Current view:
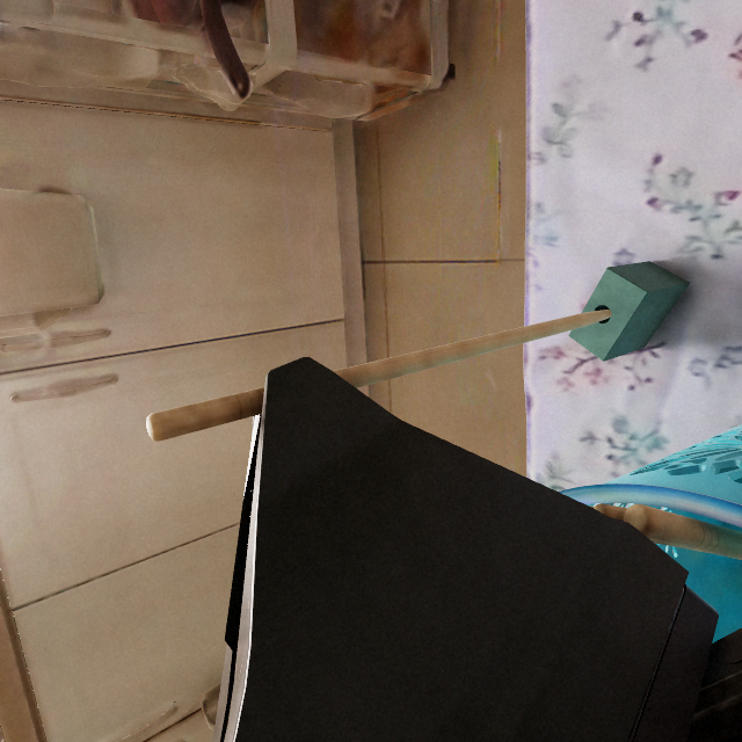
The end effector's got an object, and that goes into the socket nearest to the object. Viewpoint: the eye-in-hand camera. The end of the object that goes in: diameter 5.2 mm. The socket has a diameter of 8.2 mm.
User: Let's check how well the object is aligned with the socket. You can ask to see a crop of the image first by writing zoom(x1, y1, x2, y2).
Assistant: zoom(560, 260, 680, 380)
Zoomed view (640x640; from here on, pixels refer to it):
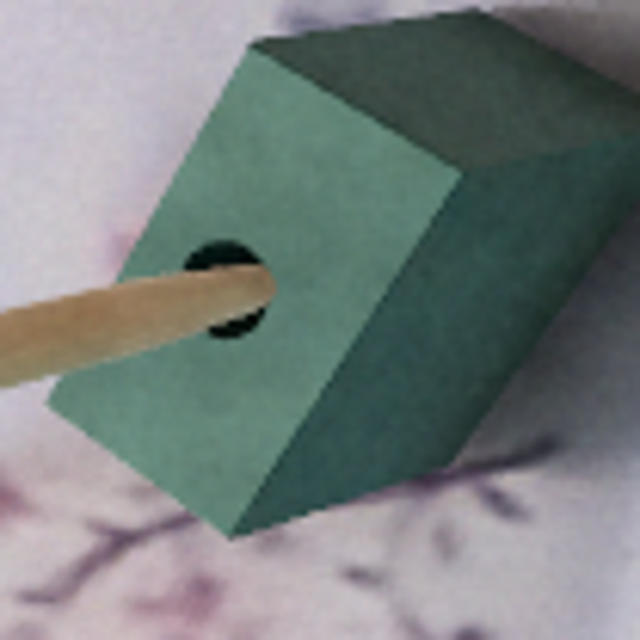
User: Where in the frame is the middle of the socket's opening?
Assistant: [223, 290]
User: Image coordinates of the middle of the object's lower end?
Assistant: [257, 285]
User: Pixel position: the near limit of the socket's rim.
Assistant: [270, 278]
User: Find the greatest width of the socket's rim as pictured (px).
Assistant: 98 px
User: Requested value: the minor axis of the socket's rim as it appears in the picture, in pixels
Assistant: 93 px
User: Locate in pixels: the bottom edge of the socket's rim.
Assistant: [235, 338]
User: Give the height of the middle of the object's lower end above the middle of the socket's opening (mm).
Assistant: 5.8 mm
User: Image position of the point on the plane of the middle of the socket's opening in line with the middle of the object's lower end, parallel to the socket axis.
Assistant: [295, 276]
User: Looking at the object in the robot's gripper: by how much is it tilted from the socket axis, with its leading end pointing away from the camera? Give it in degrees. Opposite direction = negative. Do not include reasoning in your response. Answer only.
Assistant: 4.2
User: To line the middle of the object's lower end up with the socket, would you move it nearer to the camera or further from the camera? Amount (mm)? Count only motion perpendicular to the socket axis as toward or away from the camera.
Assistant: Further, 6.3 mm
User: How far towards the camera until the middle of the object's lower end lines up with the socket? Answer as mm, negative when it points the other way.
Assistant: -6.3
